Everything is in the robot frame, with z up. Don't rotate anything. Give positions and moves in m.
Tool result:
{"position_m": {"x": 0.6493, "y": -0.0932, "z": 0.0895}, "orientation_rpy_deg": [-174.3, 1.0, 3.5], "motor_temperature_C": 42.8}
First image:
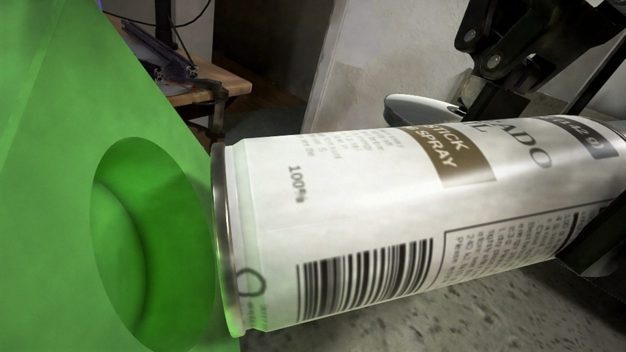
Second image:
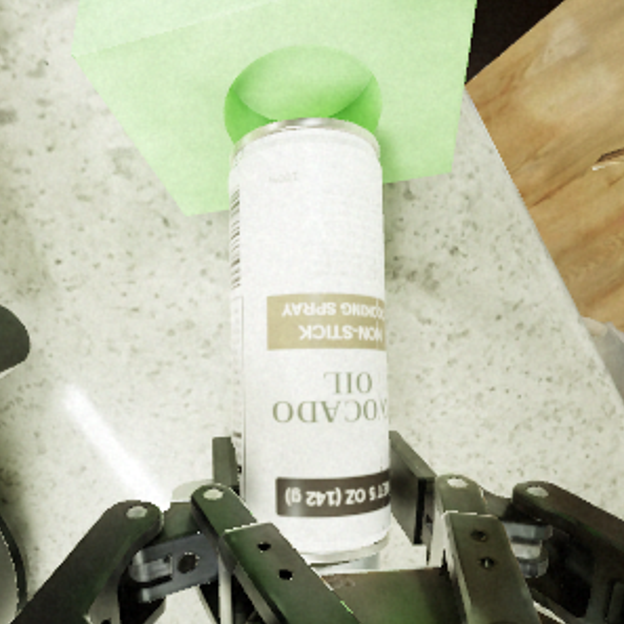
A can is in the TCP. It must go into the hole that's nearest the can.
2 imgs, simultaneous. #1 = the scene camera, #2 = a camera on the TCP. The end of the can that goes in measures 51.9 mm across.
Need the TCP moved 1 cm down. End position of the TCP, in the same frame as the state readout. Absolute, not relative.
{"x": 0.6493, "y": -0.0932, "z": 0.0795}
